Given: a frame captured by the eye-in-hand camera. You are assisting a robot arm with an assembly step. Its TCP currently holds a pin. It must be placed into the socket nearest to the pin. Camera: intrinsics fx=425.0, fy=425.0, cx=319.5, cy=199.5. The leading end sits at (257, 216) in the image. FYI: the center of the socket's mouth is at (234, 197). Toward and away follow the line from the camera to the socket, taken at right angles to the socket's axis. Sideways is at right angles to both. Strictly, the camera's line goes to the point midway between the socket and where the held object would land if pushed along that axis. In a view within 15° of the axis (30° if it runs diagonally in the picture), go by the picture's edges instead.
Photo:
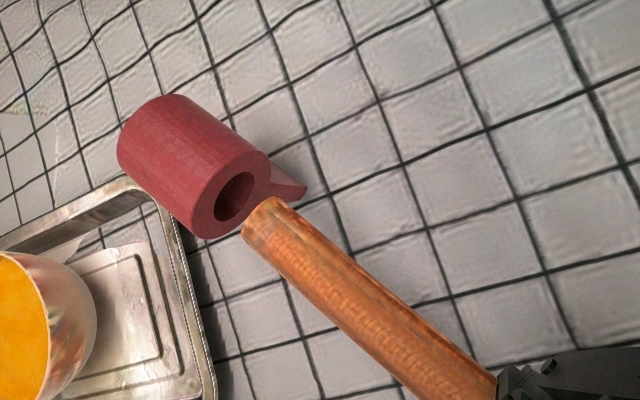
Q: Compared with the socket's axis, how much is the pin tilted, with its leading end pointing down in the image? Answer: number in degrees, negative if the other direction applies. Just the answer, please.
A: -1.4
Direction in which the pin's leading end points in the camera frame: [-0.76, -0.61, 0.25]
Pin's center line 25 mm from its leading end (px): (299, 251)
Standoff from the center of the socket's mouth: 15.5 mm
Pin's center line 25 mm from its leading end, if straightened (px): (298, 249)
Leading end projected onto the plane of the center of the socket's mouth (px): (234, 197)

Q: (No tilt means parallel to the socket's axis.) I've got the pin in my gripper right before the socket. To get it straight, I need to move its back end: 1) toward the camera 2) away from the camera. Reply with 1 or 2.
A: 1

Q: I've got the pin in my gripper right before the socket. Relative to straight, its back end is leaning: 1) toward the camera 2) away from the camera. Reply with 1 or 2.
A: 2
